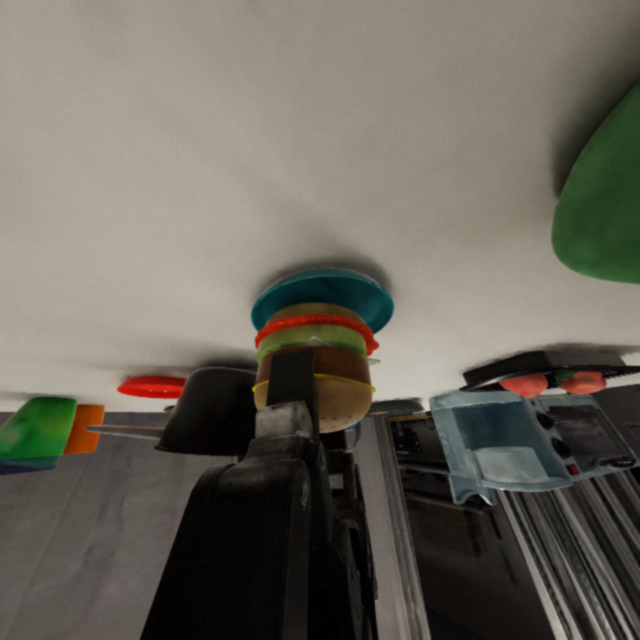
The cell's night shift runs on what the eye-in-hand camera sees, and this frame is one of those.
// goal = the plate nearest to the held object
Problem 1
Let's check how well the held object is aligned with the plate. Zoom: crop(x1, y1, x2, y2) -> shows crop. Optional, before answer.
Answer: crop(160, 140, 470, 450)
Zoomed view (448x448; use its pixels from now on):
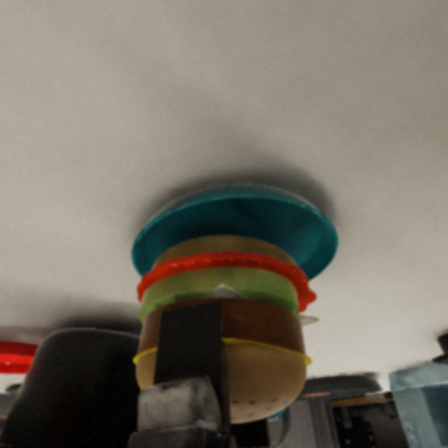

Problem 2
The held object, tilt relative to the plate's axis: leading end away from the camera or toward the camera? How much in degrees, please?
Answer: 2 deg away

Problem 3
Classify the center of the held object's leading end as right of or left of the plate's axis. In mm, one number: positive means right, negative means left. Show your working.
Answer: Leading end at (227, 276), plate at (235, 265)
Gap along the axis ≈ 5.4 mm
Pushed straight in, it lands at (226, 266)
Its miss has a component of 9.1 px left
Scale that way ≈ 1.99 px/mm
Offset = 9.1 / 1.99 = 4.6 mm
Answer: -4.6

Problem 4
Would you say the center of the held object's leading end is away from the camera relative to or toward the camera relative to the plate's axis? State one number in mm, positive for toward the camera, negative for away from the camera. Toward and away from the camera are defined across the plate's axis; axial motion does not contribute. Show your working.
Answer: Leading end at (227, 276), plate at (235, 265)
Gap along the axis ≈ 5.4 mm
Pushed straight in, it lands at (226, 266)
Its miss has a component of 1.0 px away from the camera
Scale that way ≈ 0.97 px/mm
Offset = 1.0 / 0.97 = 1.0 mm
Answer: -1.0

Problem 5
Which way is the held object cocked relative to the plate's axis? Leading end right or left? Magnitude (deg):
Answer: 5 deg right
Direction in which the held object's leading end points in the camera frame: [0.02, -0.84, 0.54]
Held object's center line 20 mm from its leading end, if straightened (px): (230, 314)
